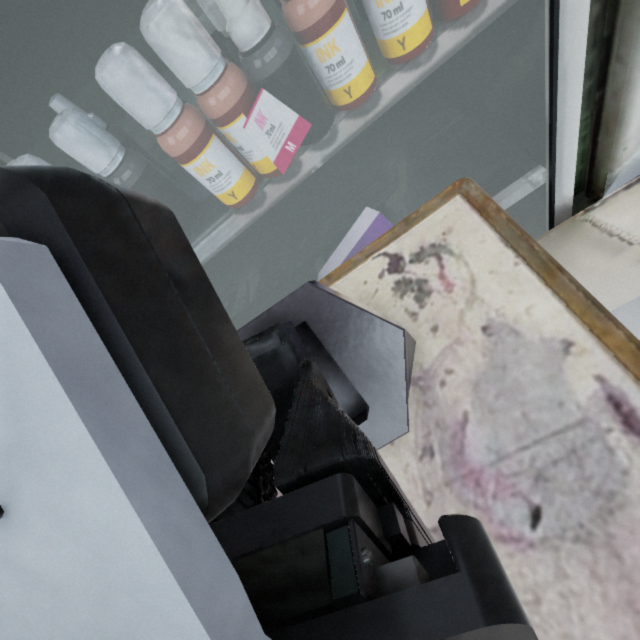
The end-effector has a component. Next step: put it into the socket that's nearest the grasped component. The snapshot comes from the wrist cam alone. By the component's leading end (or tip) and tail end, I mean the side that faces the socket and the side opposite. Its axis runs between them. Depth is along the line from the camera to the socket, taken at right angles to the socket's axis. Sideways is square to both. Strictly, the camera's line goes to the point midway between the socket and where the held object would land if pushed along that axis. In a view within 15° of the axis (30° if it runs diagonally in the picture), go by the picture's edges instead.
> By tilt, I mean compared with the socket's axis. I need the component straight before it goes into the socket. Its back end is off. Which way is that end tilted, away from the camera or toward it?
Toward the camera.
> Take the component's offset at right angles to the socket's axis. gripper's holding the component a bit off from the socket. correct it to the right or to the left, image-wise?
to the right
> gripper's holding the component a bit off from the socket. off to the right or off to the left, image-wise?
to the left
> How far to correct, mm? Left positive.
-9.7 mm
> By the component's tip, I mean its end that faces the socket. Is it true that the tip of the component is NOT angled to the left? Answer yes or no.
yes
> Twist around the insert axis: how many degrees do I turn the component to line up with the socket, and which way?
8°, counterclockwise
